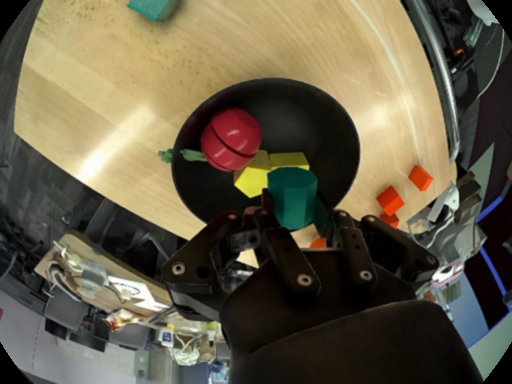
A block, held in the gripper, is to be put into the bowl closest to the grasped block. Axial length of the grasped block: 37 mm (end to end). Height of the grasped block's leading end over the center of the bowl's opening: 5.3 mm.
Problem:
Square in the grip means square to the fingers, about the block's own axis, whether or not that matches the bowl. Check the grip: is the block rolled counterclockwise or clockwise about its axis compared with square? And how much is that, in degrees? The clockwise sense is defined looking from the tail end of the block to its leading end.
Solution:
counterclockwise, 5°
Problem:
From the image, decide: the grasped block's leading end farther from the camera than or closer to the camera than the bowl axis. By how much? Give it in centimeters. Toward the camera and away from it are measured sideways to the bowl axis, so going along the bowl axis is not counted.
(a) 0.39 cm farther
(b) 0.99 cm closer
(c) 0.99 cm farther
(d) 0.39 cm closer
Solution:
c
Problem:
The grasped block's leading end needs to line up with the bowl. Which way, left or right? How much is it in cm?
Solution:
left, 1.23 cm
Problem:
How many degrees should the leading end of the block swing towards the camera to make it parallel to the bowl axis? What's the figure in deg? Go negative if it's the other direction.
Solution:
13
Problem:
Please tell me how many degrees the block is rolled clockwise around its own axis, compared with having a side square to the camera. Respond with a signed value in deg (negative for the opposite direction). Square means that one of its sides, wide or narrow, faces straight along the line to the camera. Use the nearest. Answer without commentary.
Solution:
17
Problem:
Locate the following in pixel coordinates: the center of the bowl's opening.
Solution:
(270, 177)
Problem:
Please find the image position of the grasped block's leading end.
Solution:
(287, 186)
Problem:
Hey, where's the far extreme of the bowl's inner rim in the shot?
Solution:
(286, 231)
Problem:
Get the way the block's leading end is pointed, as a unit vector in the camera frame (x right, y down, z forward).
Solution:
[-0.01, -0.49, 0.87]
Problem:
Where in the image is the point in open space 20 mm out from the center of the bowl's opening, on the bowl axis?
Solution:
(274, 193)
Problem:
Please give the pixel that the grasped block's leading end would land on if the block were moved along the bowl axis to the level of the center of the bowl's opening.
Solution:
(286, 182)
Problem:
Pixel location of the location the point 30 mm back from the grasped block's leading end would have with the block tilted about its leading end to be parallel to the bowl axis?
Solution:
(295, 211)
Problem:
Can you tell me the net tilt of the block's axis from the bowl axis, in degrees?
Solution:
13°
